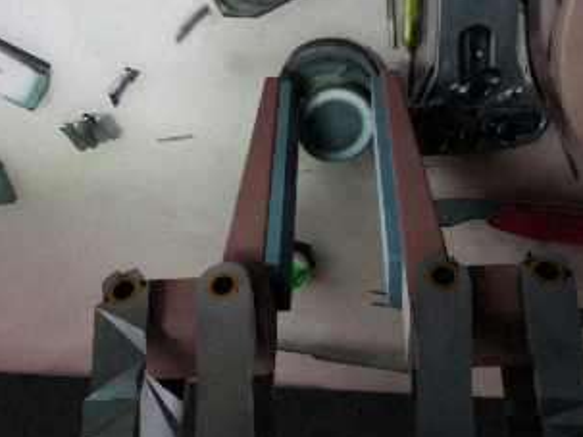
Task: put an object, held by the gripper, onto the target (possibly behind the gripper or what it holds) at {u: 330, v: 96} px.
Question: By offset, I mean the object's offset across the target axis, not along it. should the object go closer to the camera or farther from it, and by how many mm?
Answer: closer to the camera, 5 mm

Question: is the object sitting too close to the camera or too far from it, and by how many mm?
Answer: too far from the camera, 5 mm

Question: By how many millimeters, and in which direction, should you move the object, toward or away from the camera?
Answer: 5 mm toward the camera

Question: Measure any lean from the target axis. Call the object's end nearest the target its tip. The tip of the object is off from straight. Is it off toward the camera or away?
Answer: away

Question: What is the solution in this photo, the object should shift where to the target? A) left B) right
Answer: A

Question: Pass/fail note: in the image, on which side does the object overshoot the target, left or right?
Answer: Right

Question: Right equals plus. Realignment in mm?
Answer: -2 mm
